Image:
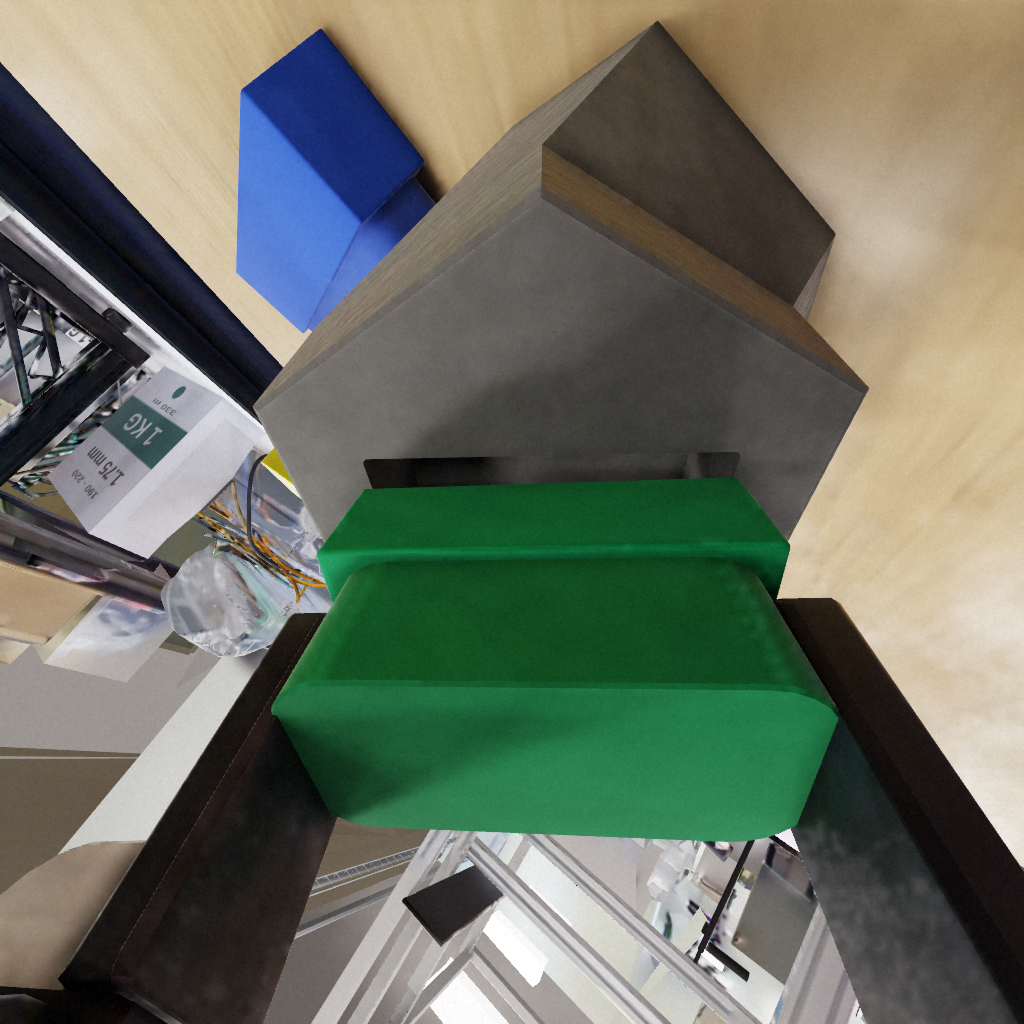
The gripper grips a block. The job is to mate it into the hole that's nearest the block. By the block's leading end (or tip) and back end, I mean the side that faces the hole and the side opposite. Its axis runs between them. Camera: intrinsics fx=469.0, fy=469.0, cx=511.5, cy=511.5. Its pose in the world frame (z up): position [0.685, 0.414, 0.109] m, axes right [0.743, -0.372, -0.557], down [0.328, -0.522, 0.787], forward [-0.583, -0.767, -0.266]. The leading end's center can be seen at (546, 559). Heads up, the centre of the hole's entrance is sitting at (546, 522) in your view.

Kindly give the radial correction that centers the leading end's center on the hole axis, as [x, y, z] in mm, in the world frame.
[0.0, -0.4, 0.1]
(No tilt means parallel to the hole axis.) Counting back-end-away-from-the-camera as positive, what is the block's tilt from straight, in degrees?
-15 degrees
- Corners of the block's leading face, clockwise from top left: (360, 488), (741, 476), (713, 622), (396, 622)
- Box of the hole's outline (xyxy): [361, 451, 742, 574]
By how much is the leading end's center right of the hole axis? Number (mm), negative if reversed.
-0.1
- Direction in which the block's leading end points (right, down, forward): [0.07, -0.50, 0.86]
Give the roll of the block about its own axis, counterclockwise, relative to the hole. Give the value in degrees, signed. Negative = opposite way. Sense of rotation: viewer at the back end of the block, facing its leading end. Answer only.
1
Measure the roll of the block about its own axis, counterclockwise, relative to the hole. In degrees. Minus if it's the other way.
1
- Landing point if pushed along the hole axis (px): (546, 521)
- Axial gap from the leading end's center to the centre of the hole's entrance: 9.6 mm
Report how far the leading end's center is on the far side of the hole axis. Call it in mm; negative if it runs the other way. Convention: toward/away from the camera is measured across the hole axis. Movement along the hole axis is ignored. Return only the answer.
-0.4
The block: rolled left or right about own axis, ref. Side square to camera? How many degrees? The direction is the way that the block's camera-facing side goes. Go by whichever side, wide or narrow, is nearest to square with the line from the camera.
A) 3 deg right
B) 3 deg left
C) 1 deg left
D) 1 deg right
B
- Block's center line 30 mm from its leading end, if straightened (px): (547, 728)
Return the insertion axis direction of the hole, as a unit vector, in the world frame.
[-0.61, -0.19, -0.77]
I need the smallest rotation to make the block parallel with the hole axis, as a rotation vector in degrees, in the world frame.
[12, -4, -8]
